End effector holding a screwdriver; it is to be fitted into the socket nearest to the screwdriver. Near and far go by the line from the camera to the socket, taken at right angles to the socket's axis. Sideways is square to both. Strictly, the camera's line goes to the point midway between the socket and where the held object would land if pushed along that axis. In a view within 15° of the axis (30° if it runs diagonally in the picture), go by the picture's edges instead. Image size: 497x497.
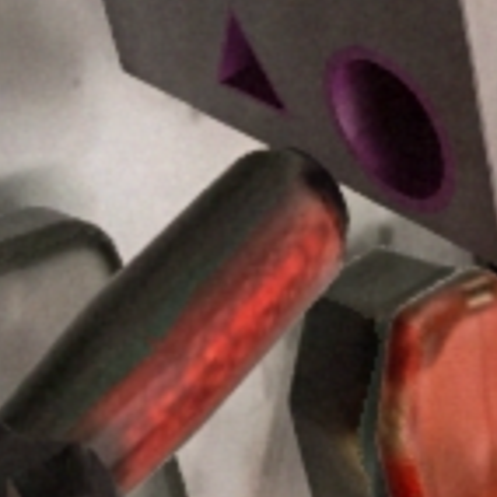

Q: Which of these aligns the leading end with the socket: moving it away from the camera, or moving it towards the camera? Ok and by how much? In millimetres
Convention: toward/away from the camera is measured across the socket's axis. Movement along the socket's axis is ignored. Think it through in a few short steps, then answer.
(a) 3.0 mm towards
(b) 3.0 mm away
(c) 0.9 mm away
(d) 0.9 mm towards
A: Leading end at (312, 186), socket at (386, 129)
Gap along the axis ≈ 21.7 mm
Pushed straight in, it lands at (381, 135)
Its miss has a component of 7.3 px away from the camera
Scale that way ≈ 2.45 px/mm
Offset = 7.3 / 2.45 = 3.0 mm
So: a
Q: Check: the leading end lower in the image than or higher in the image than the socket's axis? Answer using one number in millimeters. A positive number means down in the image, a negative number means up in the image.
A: 0.5
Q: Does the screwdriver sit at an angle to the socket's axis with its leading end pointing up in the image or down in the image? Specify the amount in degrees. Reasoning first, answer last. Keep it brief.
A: Leading end at (312, 186)
50 mm back along its center line: (141, 378)
If it were straight, that would be at (109, 335)
The difference has a component of 53.3 px down in the image
At about 6.1 px/mm, that's 53.3 / 6.1 = 8.7 mm
Its rear end leans asin(8.7 / 50) = 10° that way, so its leading end points up in the image
So: 10 degrees up
